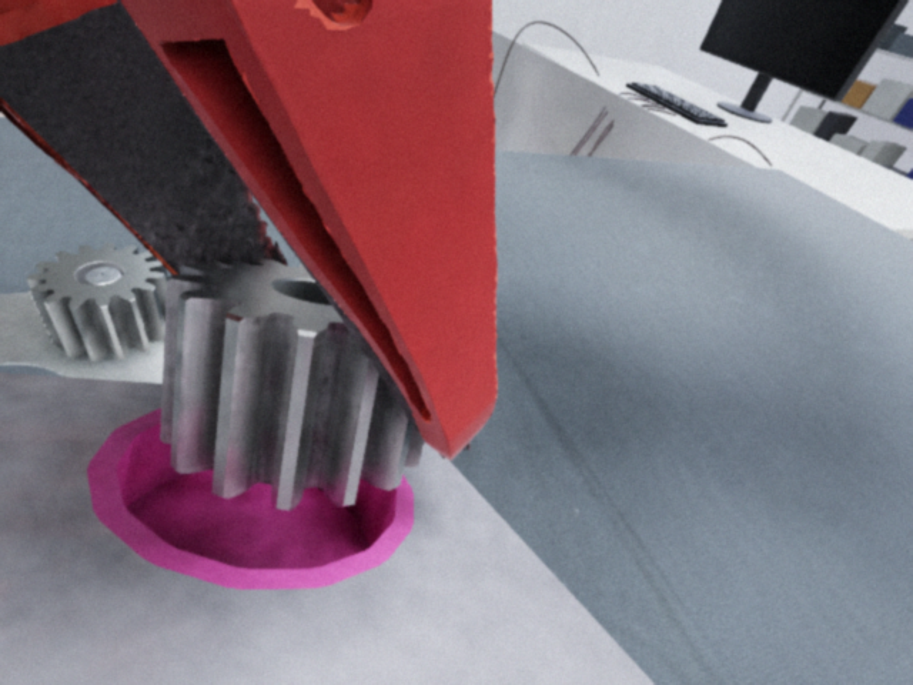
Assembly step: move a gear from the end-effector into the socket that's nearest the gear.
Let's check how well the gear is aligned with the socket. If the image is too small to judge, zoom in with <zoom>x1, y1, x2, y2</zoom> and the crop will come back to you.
<zoom>20, 125, 580, 685</zoom>
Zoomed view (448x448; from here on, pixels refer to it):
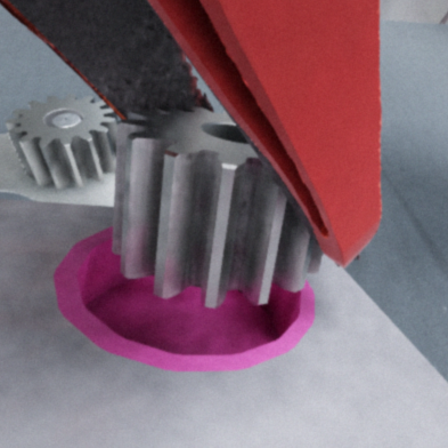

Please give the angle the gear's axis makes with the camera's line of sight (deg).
60

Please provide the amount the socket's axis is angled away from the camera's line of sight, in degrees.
57

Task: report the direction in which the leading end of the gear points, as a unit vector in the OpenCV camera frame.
[-0.22, 0.93, 0.29]

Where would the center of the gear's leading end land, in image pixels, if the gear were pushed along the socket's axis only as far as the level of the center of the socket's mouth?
[216, 277]

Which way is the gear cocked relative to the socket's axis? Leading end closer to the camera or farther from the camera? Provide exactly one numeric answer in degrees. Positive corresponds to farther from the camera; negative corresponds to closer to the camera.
2

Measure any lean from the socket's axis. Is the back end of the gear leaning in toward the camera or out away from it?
toward

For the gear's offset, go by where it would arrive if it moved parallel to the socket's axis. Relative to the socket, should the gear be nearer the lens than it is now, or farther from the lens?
Nearer

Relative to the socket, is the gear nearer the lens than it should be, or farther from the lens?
Farther

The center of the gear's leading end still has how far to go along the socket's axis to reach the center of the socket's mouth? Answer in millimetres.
8.1 mm

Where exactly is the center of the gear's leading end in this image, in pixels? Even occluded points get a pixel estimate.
[226, 245]

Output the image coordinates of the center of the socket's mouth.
[202, 276]

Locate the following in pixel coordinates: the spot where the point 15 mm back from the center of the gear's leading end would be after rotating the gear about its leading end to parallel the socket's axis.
[245, 183]

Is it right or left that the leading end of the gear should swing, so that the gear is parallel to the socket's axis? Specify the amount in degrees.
8 degrees left

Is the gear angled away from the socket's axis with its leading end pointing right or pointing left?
right

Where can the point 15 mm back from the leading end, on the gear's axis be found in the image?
[235, 182]
